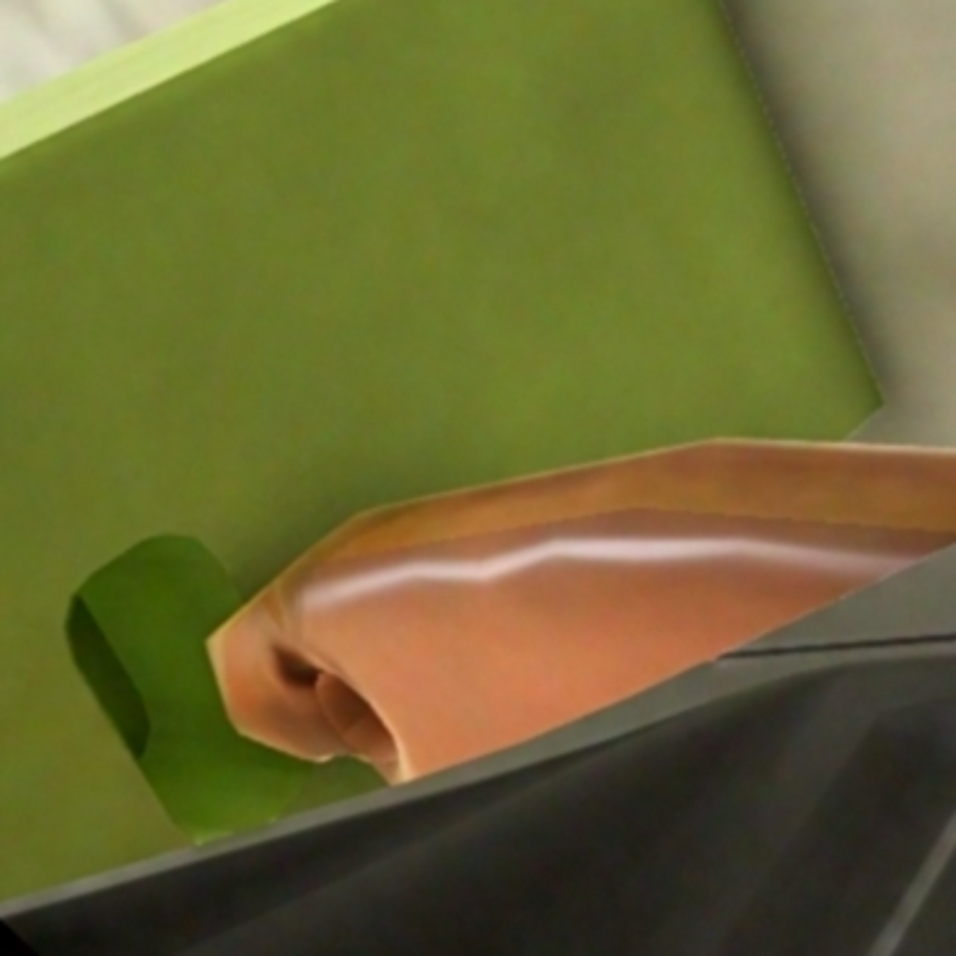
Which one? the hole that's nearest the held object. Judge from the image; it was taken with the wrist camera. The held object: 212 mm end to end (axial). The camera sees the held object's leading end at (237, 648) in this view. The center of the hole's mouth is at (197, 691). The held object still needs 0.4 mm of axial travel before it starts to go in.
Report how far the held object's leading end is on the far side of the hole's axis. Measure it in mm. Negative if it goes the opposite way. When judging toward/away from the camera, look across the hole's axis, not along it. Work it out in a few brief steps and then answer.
Leading end at (237, 648), hole at (197, 691)
Gap along the axis ≈ 0.4 mm
Pushed straight in, it lands at (234, 648)
Its miss has a component of 31.1 px further from the camera
Scale that way ≈ 12.67 px/mm
Offset = 31.1 / 12.67 = 2.5 mm
So: 2.5
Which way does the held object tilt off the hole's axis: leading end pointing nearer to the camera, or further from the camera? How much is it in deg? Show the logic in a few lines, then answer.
If it were straight, the held object would be seen about 31° from end-on
It's seen about 32° from end-on
Its rear end leans 32 - 31 = 1° further from the camera, so its leading end points nearer to the camera
So: nearer, 1°
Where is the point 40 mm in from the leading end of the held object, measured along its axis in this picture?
(605, 674)
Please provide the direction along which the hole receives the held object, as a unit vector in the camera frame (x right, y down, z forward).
[-0.78, 0.03, 0.62]
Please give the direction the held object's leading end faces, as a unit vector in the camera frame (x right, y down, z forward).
[-0.79, 0.03, 0.61]
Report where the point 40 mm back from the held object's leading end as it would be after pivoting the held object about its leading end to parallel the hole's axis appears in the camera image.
(599, 673)
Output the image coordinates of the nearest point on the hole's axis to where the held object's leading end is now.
(199, 691)
